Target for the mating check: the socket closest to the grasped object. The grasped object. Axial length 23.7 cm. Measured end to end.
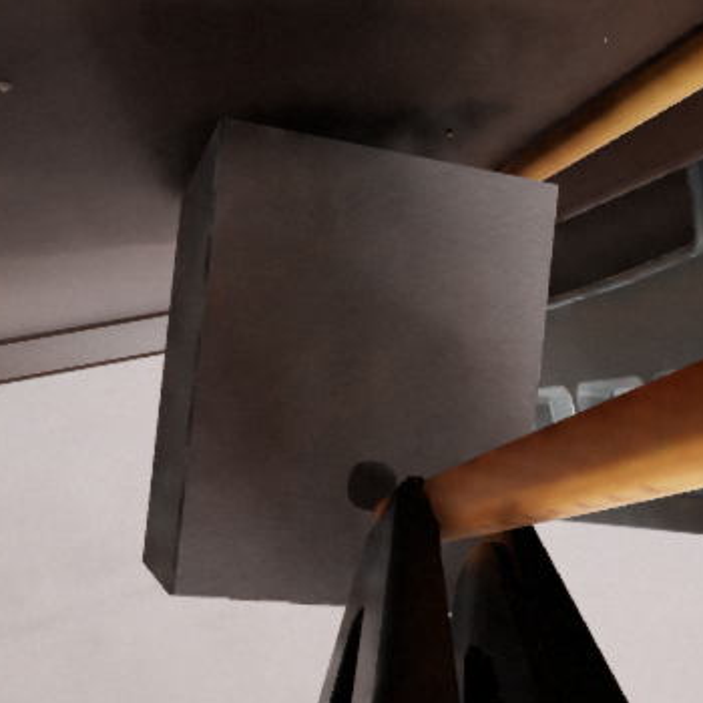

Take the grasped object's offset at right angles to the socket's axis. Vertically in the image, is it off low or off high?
Low
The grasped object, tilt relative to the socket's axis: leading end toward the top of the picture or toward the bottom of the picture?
down
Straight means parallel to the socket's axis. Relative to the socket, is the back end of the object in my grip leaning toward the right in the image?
No
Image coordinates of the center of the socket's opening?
(372,486)
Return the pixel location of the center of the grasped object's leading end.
(396,523)
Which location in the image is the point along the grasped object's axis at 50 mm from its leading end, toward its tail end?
(537,479)
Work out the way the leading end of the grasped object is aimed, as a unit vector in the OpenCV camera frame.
[-0.28, 0.13, 0.95]
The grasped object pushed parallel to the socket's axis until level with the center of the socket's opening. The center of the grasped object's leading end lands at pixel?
(338,512)
